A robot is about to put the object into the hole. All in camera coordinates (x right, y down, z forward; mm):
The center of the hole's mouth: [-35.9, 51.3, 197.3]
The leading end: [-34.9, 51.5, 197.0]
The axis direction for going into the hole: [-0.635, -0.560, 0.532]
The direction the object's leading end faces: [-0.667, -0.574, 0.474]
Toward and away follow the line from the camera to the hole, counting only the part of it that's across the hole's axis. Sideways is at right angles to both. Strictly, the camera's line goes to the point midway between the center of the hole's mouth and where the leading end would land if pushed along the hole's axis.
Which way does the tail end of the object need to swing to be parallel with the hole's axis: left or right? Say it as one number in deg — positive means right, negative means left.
-2

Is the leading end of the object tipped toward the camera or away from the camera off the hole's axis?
Toward

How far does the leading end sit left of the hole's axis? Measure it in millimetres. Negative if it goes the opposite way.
-1
